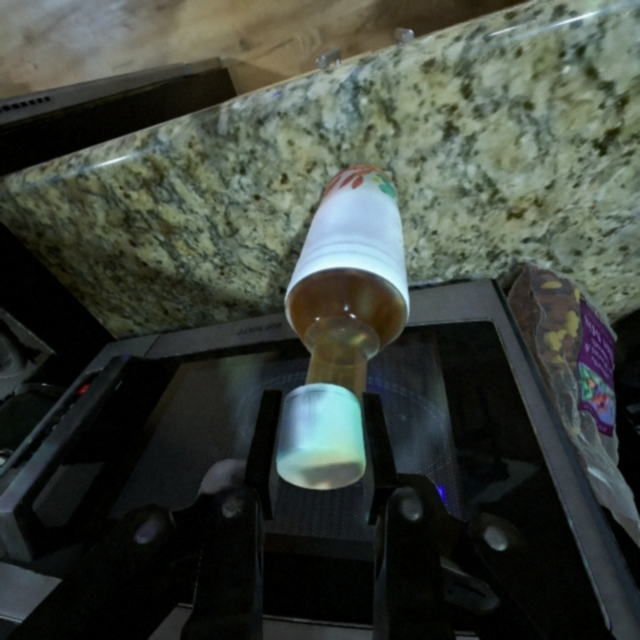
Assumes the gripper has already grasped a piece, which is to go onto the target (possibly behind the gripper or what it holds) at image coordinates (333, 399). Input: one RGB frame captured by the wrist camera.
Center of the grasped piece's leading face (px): (321, 408)
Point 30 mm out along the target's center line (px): (323, 477)
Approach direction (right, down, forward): [0.14, -0.68, 0.72]
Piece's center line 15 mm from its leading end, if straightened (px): (315, 445)
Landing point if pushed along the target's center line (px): (323, 397)
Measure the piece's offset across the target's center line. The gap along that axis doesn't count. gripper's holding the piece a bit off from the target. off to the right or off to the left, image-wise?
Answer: to the left
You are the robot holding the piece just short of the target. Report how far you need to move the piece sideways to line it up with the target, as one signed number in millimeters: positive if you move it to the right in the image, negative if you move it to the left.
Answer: +4 mm
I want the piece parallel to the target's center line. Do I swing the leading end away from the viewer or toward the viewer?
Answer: Toward
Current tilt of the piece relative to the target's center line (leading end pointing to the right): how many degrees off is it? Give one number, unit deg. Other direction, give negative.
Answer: -7
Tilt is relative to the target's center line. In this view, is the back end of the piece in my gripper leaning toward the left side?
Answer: No
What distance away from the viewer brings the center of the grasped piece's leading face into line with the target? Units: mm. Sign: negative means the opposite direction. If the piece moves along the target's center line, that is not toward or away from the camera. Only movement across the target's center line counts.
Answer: 0
